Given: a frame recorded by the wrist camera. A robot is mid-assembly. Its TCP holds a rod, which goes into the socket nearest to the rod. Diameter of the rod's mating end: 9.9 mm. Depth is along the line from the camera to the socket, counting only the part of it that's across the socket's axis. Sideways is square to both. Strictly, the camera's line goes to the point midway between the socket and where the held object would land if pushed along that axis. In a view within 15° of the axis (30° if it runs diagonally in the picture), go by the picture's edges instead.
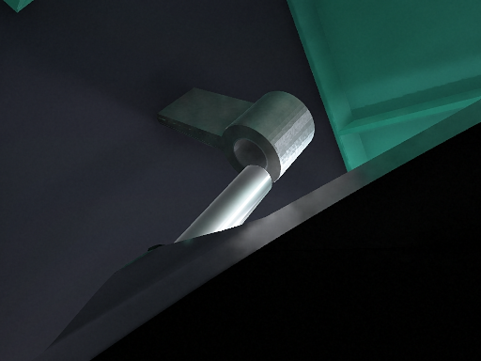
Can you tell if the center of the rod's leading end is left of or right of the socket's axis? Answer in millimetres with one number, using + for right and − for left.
6.4
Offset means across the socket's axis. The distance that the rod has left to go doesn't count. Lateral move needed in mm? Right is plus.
-6.4 mm
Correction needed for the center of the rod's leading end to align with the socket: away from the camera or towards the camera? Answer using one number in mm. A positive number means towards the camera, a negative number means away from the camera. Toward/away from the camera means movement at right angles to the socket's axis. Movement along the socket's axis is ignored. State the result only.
2.7
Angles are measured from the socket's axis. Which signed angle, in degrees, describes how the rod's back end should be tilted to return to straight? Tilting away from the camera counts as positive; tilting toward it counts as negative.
+4.9°
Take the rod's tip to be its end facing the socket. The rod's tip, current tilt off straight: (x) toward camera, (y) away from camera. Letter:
y
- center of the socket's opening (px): [249, 156]
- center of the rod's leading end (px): [259, 176]
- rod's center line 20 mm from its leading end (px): [222, 219]
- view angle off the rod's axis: 48.7 degrees
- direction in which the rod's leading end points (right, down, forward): [0.53, -0.57, 0.63]
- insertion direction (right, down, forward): [0.57, -0.60, 0.56]
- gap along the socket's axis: 1.3 mm
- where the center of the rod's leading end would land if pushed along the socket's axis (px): [261, 174]
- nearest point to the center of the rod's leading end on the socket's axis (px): [247, 158]
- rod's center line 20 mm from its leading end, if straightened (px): [219, 220]
